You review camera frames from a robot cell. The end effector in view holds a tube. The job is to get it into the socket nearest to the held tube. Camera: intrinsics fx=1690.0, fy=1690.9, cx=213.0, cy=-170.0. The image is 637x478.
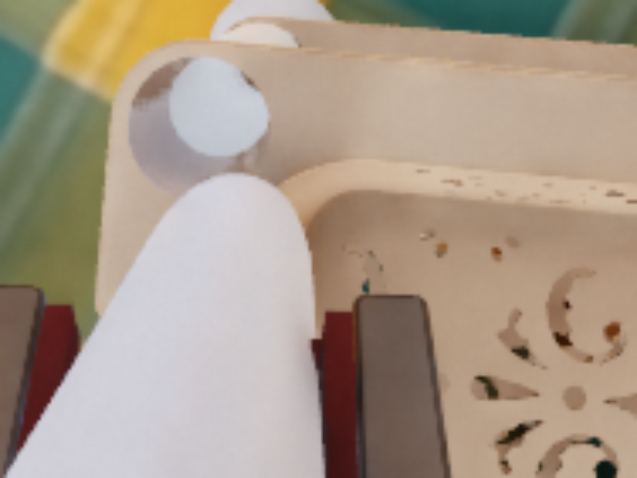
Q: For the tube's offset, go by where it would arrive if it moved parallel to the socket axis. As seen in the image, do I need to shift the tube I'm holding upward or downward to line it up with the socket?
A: upward

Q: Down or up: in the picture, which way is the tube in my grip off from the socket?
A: down

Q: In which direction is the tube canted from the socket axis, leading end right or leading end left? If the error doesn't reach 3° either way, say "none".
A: none

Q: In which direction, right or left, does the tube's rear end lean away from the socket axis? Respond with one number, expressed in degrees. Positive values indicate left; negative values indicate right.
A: -1

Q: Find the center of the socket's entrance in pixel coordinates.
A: (198, 128)

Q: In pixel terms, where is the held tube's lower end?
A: (235, 241)

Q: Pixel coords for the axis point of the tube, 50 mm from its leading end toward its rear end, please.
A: (211, 340)

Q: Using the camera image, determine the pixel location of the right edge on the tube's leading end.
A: (303, 242)

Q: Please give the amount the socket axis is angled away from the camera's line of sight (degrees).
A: 7°

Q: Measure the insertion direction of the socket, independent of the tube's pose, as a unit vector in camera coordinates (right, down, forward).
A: [0.08, 0.08, 0.99]

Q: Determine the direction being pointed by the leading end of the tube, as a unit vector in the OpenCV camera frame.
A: [0.05, 0.08, 1.00]

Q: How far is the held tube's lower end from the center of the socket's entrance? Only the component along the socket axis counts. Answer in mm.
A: Can't tell exactly when looking along the axis: about 0 to 7 mm. A look from the side would help.

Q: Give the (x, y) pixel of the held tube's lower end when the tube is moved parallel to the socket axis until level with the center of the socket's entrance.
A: (236, 237)
